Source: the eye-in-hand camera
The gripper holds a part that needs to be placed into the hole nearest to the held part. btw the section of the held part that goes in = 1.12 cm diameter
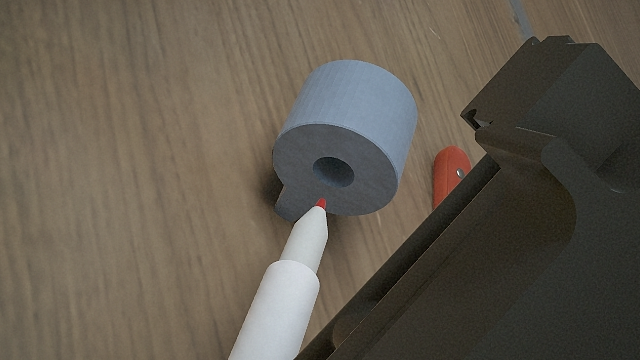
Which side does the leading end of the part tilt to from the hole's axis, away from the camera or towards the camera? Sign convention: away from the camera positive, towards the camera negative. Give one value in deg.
11.7

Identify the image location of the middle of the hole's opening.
(333, 172)

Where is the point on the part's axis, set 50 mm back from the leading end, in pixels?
(281, 310)

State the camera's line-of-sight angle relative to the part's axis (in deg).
39.4 degrees

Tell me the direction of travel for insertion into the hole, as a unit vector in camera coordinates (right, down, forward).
[0.28, -0.71, 0.65]

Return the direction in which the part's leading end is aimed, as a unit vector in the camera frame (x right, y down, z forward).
[0.23, -0.57, 0.79]

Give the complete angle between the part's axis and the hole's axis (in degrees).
11.7 degrees
